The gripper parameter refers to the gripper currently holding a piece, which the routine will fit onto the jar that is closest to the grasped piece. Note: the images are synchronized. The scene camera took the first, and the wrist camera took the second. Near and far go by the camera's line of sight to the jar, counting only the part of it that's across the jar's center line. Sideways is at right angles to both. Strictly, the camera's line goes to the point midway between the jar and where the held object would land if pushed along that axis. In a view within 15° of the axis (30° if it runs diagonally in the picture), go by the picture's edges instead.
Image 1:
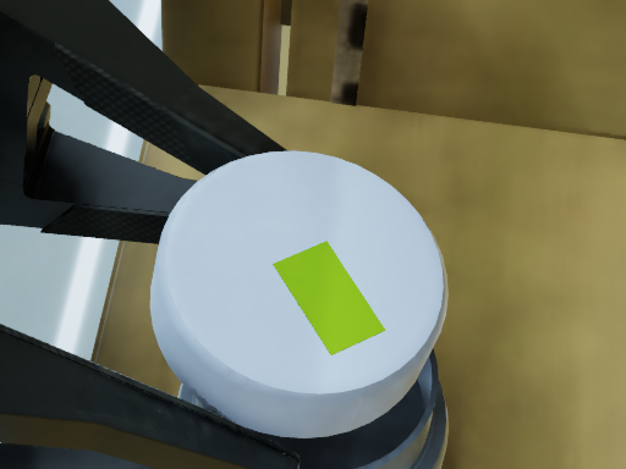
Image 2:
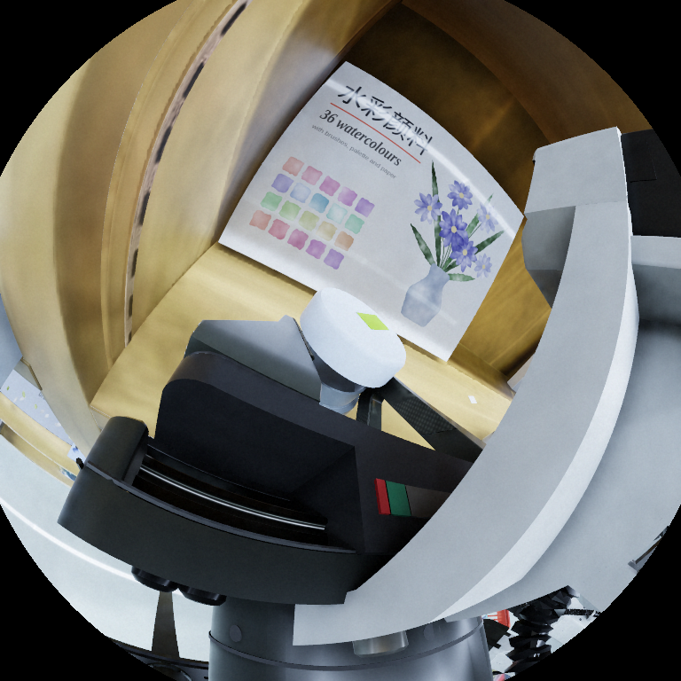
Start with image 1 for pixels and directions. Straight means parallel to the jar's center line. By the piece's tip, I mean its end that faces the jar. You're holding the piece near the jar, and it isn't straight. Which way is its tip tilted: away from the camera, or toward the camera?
away
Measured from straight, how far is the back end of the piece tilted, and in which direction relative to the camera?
4°, toward the camera
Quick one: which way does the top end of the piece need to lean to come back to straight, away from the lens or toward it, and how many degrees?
Away from the lens, 4°
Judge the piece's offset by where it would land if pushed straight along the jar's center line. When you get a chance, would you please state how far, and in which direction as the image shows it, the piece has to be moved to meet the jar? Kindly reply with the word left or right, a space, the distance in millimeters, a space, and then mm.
right 5.3 mm
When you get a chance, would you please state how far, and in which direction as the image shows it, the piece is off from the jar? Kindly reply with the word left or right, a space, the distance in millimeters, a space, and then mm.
left 5.3 mm
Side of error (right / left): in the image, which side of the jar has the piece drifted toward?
Left
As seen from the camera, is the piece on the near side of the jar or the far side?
far
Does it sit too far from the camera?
Yes.
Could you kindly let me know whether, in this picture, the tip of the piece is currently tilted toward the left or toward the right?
The tip is tilted toward the left.
